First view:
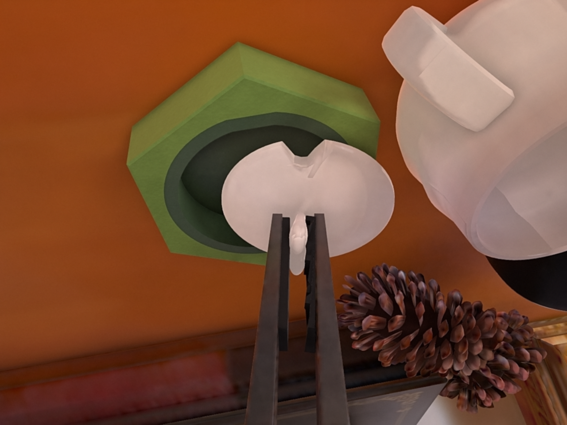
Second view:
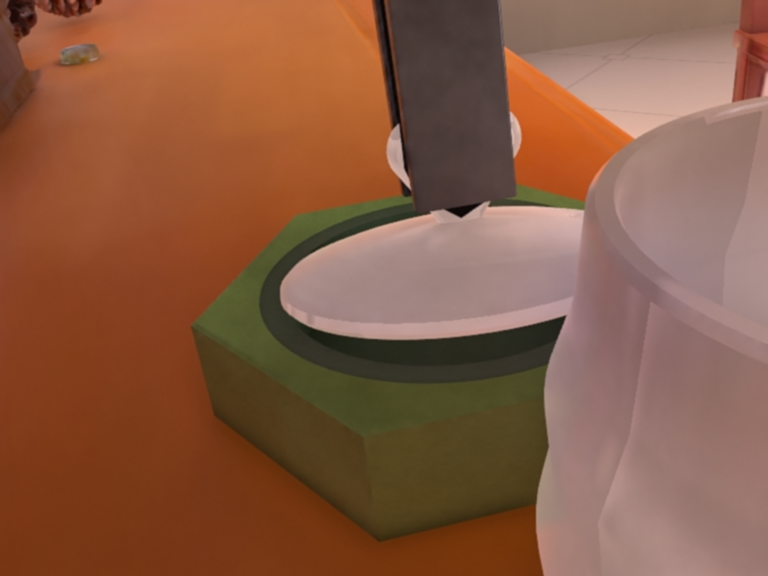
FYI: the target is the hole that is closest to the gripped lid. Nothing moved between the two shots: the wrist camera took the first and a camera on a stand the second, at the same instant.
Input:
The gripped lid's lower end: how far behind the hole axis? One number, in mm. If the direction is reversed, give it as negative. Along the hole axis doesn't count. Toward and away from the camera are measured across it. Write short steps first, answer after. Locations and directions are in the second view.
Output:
The second view: leading end at (460, 272), hole at (446, 272)
The first view: leading end at (306, 204), hole at (264, 195)
Let g be the gap along the axis, d the offset away from the second view's camera, and s the offset to the right in the second view
s ≈ 3.2 mm
In the second view it looks -0.2 mm out along the axis: 0.88 g + 0.47 d = -0.2
In the first view it looks 17.8 mm across the axis (right is positive): -0.97 d + 0.26 s = 17.8
Solving: g = 9.1 mm, d = -17.5 mm
Answer: -17.5
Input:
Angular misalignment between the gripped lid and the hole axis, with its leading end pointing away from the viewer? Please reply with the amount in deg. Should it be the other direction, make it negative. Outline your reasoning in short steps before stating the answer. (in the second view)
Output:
If it were straight, the gripped lid would be seen about 62° from end-on
It's seen about 73° from end-on
Its back end leans 73 - 62 = 11° away from the viewer, so its leading end points toward the viewer
Answer: -11
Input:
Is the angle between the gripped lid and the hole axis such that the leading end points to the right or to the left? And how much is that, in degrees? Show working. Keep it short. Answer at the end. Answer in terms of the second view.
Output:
Leading end at (460, 272)
10 mm back along its center line: (454, 225)
If it were straight, that would be at (457, 228)
The difference has a component of 2.5 px to the left
At about 4.93 px/mm, that's 2.5 / 4.93 = 0.5 mm
Its back end leans asin(0.5 / 10) = 3° that way, so its leading end points to the right
Answer: Right, 3 degrees
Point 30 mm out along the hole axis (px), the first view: (273, 247)
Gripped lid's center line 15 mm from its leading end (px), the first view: (306, 230)
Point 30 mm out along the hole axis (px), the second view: (436, 149)
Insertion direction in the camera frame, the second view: [0.11, 0.87, 0.48]
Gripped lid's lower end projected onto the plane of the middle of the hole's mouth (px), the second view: (463, 309)
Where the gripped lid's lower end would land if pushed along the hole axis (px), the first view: (302, 190)
